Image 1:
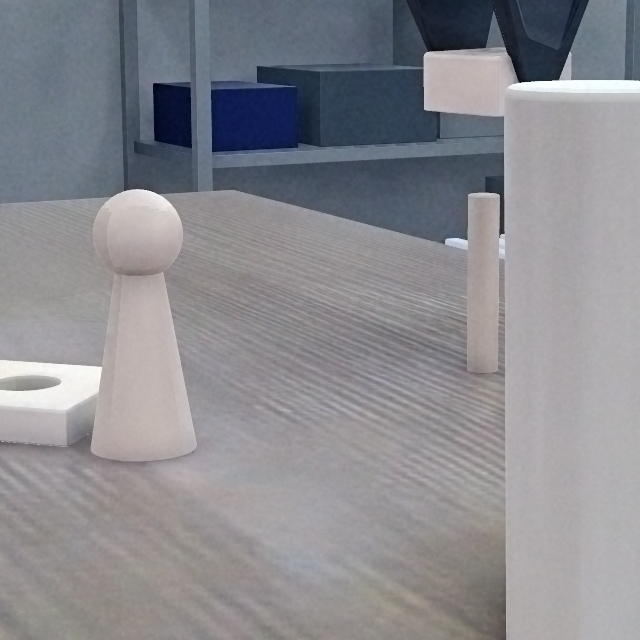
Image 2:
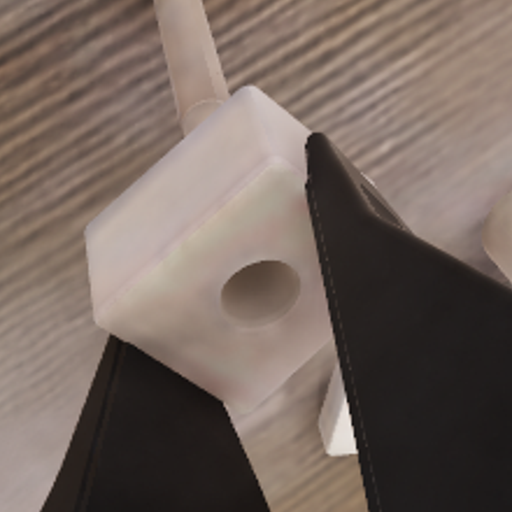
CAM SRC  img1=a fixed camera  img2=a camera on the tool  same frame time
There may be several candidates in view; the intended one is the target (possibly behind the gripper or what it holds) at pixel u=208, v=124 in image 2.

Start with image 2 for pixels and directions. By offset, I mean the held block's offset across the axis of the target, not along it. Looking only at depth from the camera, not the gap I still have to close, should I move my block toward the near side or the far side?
Toward the far side.

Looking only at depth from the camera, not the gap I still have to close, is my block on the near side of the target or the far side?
It's on the near side.

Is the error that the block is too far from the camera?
No
